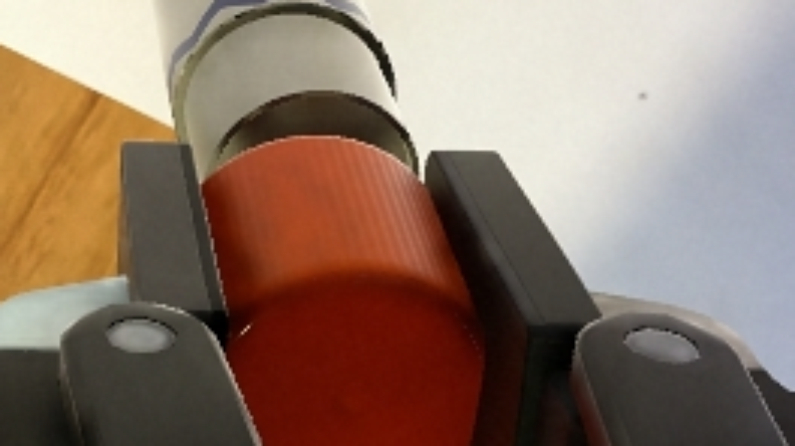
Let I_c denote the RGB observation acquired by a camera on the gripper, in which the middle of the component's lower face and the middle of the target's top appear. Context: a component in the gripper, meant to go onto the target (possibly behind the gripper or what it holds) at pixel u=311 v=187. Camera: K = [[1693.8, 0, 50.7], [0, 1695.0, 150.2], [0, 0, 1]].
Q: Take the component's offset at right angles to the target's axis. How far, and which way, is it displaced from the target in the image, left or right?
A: 2.7 mm left

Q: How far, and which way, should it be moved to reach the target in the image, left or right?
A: 2.7 mm right

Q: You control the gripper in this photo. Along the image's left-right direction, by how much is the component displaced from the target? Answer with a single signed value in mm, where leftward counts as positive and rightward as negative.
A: +2.7 mm

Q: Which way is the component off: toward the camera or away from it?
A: Toward the camera, 2.8 mm.

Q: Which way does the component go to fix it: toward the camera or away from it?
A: Away from the camera, 2.8 mm.

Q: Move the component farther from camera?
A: Yes
